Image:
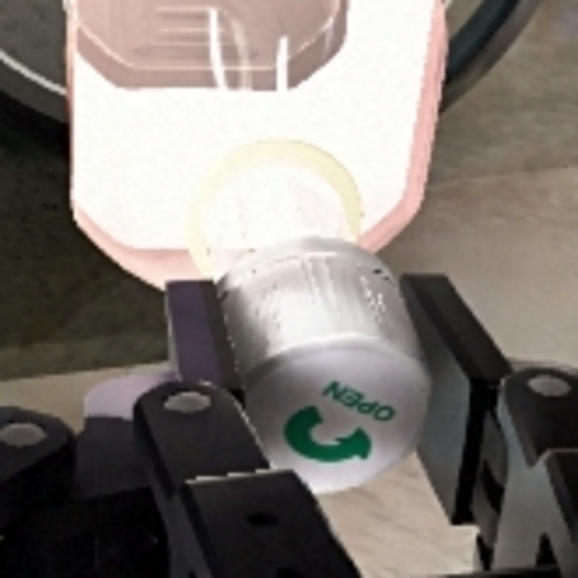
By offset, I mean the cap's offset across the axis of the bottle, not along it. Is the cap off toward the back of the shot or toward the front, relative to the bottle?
Toward the front
